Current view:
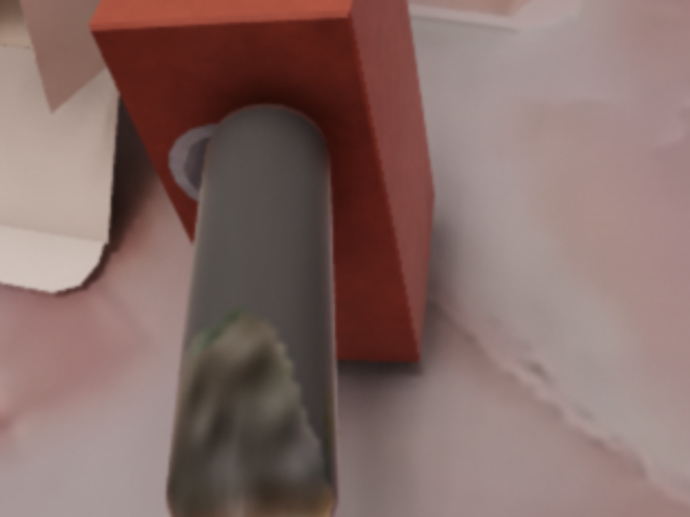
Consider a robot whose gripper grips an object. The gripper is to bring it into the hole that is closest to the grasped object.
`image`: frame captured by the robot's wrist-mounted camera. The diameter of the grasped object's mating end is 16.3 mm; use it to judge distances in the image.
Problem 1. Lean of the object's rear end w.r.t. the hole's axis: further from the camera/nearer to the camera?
nearer
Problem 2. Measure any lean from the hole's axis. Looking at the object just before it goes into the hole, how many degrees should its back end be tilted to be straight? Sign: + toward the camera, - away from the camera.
-10°
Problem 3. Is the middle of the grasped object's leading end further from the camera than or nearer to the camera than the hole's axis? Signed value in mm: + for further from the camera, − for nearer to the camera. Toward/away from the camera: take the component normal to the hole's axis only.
-10.0
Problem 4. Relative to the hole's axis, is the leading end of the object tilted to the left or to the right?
left
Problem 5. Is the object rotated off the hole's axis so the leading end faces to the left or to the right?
left
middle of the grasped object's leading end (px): (267, 149)
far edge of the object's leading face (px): (257, 193)
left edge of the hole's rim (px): (182, 159)
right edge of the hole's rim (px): (302, 190)
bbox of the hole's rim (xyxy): [183, 134, 303, 212]
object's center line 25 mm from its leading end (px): (260, 294)
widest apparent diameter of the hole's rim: 123 px
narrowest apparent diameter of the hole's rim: 74 px
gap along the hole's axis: 2.5 mm
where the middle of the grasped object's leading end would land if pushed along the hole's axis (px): (271, 135)
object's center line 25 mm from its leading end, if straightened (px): (228, 311)
